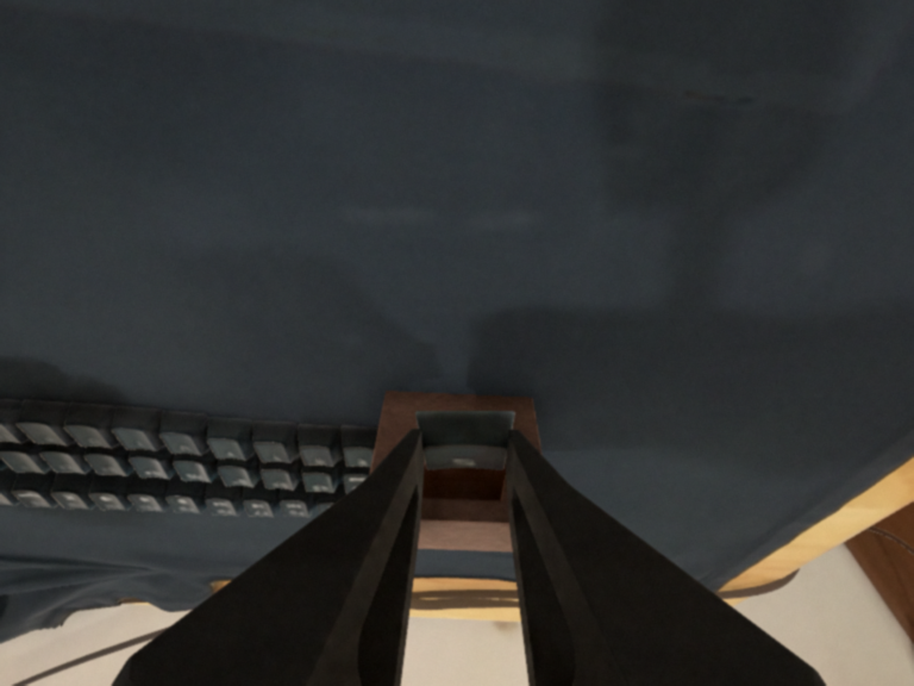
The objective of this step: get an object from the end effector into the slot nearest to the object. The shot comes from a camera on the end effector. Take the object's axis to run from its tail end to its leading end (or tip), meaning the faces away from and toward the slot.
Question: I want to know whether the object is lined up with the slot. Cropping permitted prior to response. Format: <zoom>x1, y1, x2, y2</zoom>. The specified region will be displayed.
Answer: <zoom>340, 370, 530, 560</zoom>
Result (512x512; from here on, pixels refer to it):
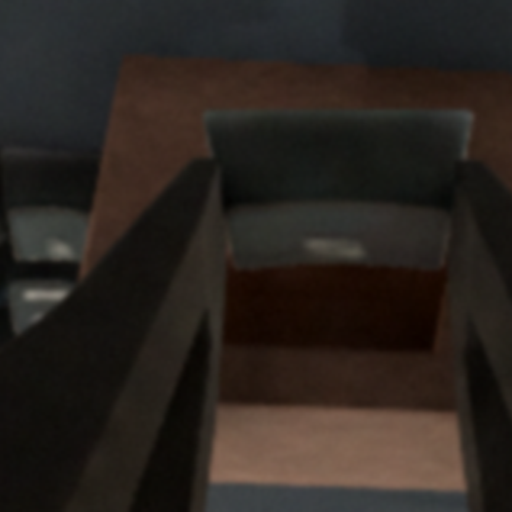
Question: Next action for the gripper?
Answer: Swing the object's tail end 3 degrees right and 5 degrees away from the camera, pivoting on its leading end. Then guide it straight in.
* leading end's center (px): (337, 233)
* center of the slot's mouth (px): (330, 298)
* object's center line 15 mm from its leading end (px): (337, 159)
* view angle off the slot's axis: 30 degrees
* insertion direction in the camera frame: [-0.05, 0.75, 0.66]
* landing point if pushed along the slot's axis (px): (330, 295)
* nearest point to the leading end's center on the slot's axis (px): (337, 236)
